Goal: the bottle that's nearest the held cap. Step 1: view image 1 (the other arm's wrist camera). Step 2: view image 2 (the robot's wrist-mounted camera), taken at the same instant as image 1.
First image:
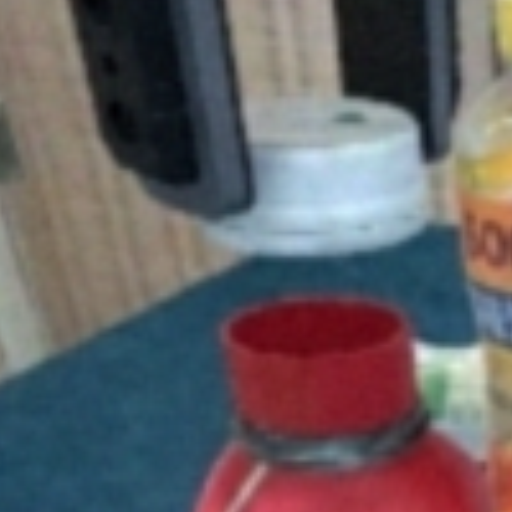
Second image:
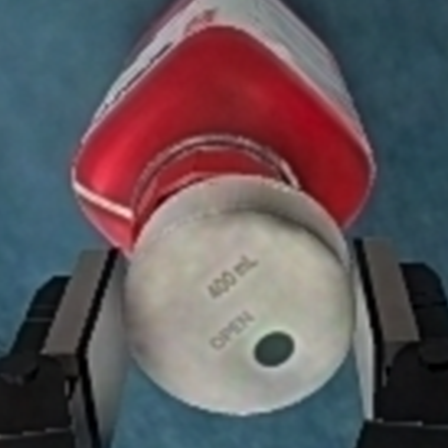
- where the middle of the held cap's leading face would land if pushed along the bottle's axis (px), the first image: (329, 316)
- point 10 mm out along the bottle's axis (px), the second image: (214, 271)
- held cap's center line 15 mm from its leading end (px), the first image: (303, 134)
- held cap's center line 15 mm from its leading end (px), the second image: (239, 313)

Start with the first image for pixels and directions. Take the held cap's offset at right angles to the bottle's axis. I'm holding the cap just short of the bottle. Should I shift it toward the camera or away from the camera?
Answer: I should shift it toward the camera.

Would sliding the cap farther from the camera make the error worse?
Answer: Yes
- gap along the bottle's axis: 17.8 mm
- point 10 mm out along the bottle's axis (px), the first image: (308, 273)
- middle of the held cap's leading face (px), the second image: (241, 275)
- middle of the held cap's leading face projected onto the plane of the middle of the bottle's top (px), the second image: (241, 238)
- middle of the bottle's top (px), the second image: (215, 250)
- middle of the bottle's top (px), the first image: (316, 326)
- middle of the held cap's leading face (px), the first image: (316, 221)

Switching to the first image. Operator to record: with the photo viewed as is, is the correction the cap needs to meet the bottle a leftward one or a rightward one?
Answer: Leftward
